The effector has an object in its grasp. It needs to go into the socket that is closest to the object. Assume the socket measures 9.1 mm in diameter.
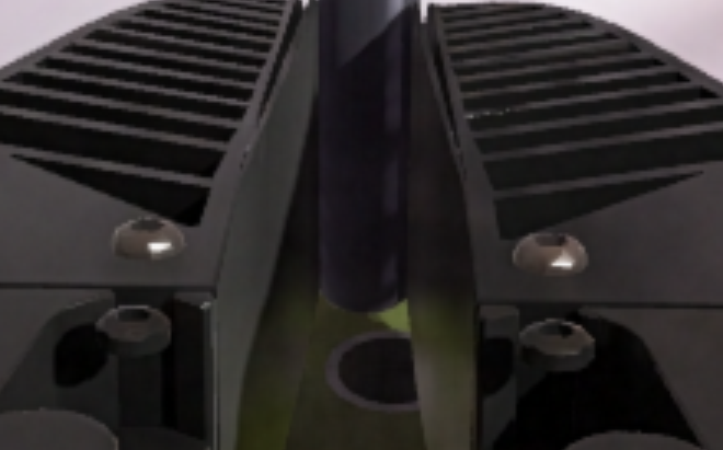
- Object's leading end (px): (364, 292)
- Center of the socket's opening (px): (392, 369)
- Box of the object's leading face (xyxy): [317, 266, 411, 319]
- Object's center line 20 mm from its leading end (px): (368, 81)
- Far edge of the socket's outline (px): (392, 336)
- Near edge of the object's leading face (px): (363, 320)
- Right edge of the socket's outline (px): (448, 371)
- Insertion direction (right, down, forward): [0.01, 0.89, 0.46]
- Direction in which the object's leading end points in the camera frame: [0.00, 0.89, 0.45]
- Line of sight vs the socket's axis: 53°
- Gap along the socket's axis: 5 mm
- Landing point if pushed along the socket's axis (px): (364, 341)
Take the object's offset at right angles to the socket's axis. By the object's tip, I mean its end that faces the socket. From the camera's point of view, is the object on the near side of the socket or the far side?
The far side.
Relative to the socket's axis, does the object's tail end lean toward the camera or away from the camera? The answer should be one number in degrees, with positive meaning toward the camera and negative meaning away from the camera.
-1
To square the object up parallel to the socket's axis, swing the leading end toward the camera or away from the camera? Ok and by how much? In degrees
Away, 1°
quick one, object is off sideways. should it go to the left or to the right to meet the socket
to the right
